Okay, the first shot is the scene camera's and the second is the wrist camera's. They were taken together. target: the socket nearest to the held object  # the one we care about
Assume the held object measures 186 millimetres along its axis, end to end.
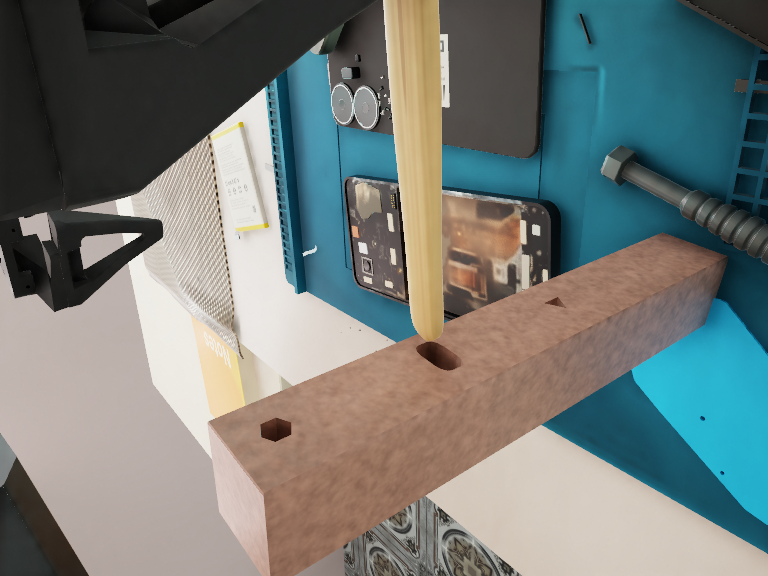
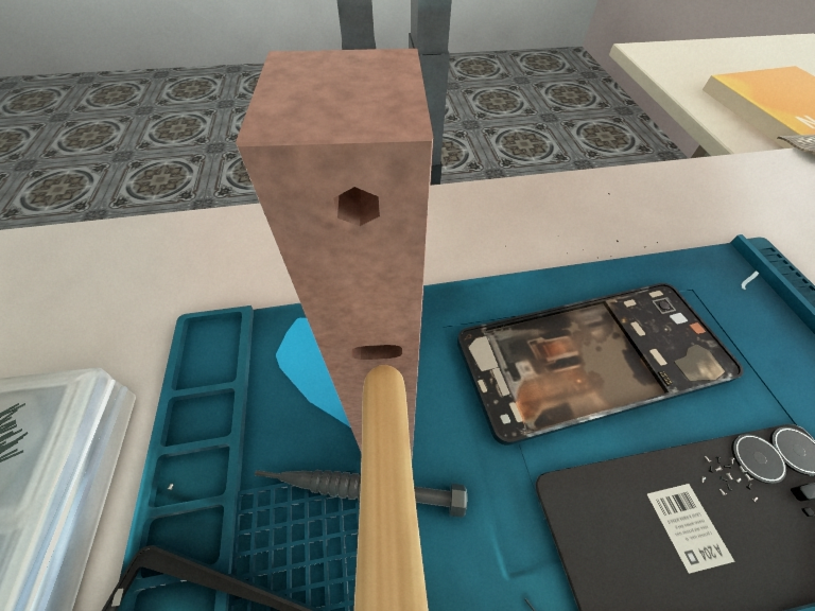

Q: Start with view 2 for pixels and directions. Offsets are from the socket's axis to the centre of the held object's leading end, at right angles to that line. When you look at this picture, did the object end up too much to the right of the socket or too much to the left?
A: right

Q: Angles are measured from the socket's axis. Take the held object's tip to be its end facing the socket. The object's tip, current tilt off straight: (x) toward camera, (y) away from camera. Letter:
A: y

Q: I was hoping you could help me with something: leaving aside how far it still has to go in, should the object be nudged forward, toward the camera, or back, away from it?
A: back

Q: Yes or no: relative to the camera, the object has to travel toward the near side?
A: No

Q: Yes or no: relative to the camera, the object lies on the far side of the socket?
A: No
